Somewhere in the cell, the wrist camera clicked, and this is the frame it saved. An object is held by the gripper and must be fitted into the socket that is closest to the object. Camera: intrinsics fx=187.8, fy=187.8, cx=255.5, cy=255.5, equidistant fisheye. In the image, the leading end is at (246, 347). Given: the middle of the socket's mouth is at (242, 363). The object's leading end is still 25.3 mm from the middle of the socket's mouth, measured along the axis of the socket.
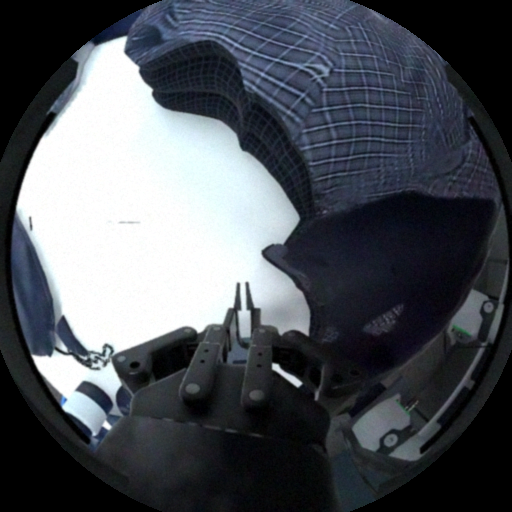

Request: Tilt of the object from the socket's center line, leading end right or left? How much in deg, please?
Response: right, 1°
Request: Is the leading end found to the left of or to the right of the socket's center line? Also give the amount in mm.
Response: right, 4.6 mm
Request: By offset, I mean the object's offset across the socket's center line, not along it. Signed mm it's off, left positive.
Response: -4.6 mm
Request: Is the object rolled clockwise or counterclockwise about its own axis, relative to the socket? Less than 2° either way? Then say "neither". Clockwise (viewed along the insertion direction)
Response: clockwise
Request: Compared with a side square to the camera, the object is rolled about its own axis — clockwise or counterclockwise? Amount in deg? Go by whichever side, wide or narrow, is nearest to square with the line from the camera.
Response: clockwise, 8°
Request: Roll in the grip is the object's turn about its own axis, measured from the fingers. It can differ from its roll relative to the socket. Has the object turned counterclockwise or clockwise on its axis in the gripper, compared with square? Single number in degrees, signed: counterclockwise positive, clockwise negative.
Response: -1
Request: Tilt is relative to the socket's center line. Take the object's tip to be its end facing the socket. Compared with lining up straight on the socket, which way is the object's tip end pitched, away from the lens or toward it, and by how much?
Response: Away from the lens, 15°
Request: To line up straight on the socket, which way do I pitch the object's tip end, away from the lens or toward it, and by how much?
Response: Toward the lens, 15°
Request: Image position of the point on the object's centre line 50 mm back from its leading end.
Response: (244, 309)
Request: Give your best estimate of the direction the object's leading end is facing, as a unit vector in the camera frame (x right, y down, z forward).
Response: [0.01, 0.92, 0.39]
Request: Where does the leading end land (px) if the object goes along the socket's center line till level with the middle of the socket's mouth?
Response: (247, 365)
